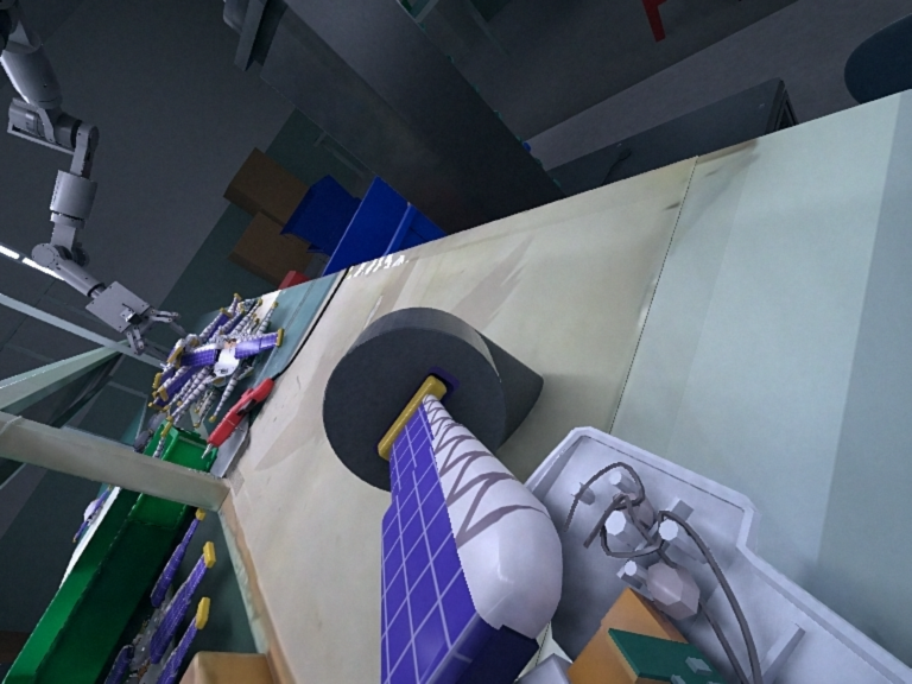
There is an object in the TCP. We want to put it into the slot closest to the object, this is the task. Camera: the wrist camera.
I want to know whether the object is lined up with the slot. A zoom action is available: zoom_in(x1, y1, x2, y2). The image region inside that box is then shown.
zoom_in(180, 224, 640, 684)
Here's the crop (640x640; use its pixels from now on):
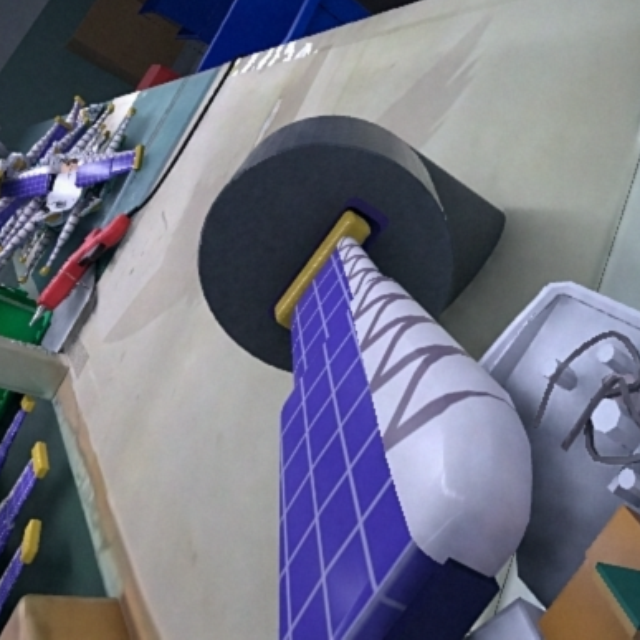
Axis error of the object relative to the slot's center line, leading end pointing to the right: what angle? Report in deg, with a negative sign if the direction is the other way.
-10
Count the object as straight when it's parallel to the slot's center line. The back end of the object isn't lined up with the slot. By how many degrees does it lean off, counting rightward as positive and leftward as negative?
+10°
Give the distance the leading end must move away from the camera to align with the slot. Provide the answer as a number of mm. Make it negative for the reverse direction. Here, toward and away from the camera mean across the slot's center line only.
2.8
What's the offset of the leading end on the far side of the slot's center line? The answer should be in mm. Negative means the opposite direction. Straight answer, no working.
-2.8
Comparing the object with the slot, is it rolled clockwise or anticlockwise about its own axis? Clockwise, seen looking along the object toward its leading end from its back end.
clockwise
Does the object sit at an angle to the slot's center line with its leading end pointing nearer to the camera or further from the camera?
further
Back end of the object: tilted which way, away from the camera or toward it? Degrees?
Toward the camera, 6°
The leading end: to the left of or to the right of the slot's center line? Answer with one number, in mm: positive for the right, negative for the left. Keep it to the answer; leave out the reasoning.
-2.4
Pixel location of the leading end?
(320, 264)
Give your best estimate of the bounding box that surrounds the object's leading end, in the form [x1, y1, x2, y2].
[272, 207, 367, 320]
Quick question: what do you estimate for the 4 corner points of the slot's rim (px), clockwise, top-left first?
(349, 203), (383, 225), (306, 328), (272, 308)
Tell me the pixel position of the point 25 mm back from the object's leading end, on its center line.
(330, 296)
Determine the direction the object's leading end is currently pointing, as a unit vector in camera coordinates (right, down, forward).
[-0.22, -0.19, 0.96]
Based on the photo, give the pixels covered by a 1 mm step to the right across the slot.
3.0
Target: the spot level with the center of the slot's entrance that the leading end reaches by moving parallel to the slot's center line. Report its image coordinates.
(321, 259)
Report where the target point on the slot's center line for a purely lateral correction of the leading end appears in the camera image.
(326, 273)
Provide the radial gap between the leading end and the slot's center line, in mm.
3.7 mm
